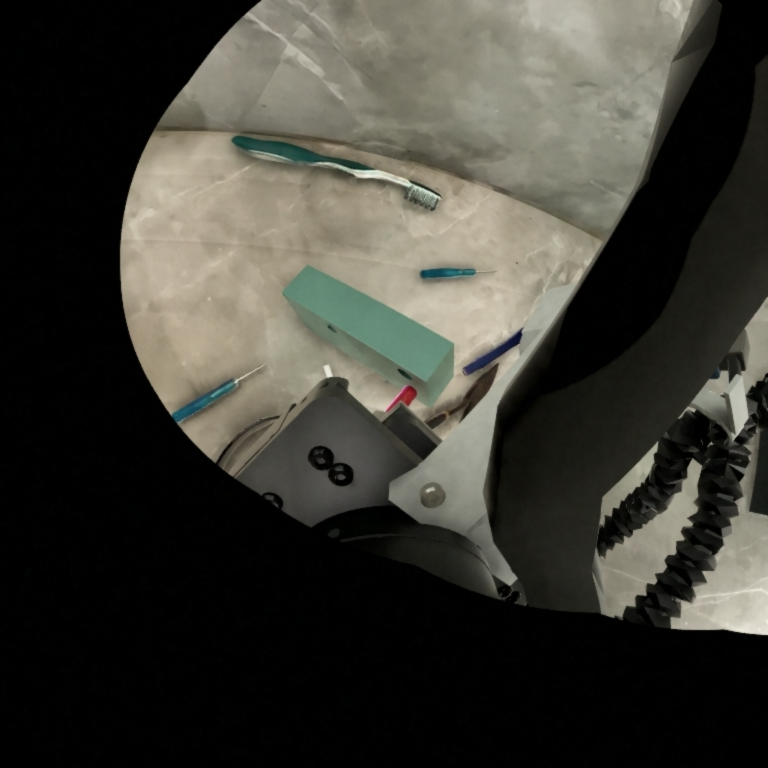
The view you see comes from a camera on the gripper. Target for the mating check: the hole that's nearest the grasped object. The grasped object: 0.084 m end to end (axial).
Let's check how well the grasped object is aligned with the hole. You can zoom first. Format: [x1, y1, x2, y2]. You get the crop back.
[370, 320, 470, 420]
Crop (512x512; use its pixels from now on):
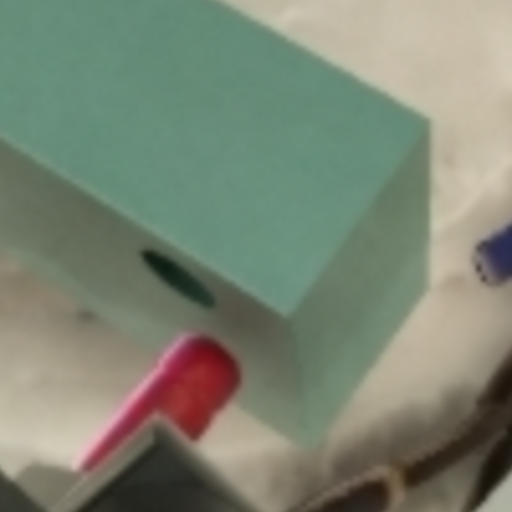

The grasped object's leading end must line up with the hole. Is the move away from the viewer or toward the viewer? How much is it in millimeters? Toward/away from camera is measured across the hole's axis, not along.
toward, 2.1 mm

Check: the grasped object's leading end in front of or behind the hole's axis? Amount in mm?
behind, 2.1 mm

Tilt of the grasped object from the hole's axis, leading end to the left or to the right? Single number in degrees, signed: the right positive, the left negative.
2

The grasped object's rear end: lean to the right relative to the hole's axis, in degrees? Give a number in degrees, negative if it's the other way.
-2

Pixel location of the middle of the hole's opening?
[178, 279]

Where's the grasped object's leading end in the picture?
[223, 346]

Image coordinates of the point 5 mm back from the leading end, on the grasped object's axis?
[193, 383]

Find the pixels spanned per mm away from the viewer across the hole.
2.4

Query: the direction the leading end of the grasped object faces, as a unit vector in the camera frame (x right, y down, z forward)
[0.63, -0.76, 0.12]

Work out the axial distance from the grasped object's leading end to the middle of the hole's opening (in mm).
2.4 mm

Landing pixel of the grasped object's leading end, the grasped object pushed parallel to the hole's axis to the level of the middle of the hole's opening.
[236, 328]

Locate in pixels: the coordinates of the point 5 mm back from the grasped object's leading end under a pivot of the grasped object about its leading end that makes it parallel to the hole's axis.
[194, 384]

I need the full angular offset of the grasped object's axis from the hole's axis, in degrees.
5 deg
